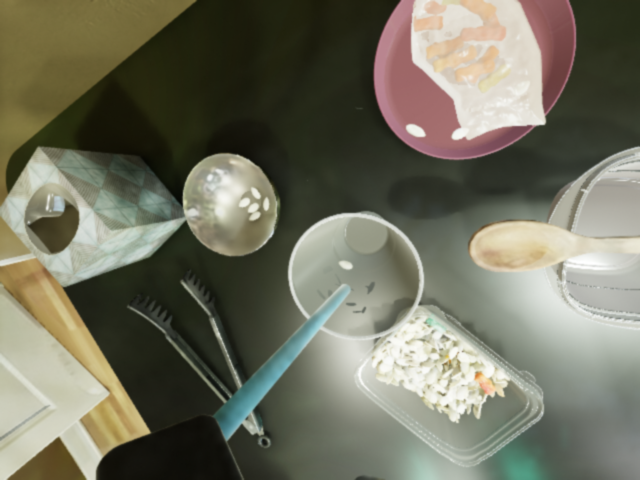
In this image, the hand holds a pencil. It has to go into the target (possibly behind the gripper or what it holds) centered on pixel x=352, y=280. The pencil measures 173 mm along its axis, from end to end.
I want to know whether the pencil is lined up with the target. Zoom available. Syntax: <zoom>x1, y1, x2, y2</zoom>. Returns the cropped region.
<zoom>210, 110, 470, 370</zoom>
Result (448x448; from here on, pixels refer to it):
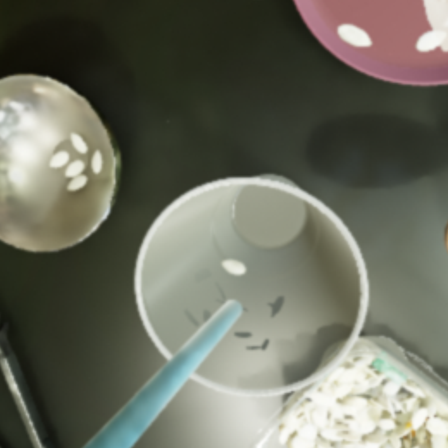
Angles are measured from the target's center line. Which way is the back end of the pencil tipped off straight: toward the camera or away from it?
The back end is tipped toward the camera.
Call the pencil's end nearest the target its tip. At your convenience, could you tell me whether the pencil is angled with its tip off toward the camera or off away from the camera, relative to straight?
Away
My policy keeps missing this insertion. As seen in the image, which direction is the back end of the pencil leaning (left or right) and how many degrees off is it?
Left, 9 degrees
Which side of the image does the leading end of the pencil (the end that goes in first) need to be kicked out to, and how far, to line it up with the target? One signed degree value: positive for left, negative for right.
9°
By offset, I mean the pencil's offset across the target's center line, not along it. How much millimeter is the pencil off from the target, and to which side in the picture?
2.5 mm to the left
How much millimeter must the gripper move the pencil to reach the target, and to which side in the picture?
2.5 mm to the right
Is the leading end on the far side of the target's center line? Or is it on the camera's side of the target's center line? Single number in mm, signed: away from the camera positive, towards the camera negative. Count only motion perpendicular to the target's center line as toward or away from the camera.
-5.0
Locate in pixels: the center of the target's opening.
(245, 293)
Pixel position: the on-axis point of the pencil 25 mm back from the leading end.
(212, 332)
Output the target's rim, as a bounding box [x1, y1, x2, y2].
[140, 183, 362, 392]
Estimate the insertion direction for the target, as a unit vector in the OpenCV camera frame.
[0.21, -0.22, 0.95]
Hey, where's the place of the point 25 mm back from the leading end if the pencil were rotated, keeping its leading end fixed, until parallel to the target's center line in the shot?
(223, 338)
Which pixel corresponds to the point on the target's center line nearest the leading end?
(236, 322)
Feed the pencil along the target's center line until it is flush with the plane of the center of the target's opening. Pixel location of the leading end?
(242, 280)
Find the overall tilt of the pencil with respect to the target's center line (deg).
10
